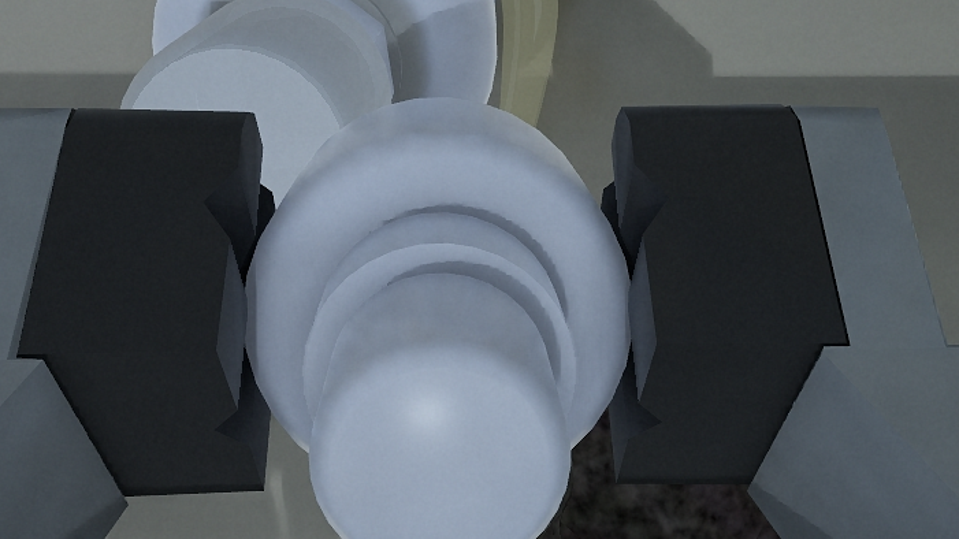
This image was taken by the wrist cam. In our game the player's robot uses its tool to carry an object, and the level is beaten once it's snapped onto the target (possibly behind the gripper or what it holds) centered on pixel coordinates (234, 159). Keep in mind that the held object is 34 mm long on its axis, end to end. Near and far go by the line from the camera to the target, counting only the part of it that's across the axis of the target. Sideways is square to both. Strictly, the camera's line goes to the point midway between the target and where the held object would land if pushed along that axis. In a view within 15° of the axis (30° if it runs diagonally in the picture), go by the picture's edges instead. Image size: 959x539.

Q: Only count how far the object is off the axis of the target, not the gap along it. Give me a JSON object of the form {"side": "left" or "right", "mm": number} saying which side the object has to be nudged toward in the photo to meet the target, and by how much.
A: {"side": "left", "mm": 15}
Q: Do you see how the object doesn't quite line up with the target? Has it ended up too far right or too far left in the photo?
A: It's ended up too far right.
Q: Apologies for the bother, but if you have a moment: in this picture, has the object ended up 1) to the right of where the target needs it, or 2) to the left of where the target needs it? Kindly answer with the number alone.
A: 1
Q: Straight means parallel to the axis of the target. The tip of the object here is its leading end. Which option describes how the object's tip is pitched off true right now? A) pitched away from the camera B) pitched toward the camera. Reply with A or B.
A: A
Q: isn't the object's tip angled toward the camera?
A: no
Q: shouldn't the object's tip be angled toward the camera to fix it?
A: yes
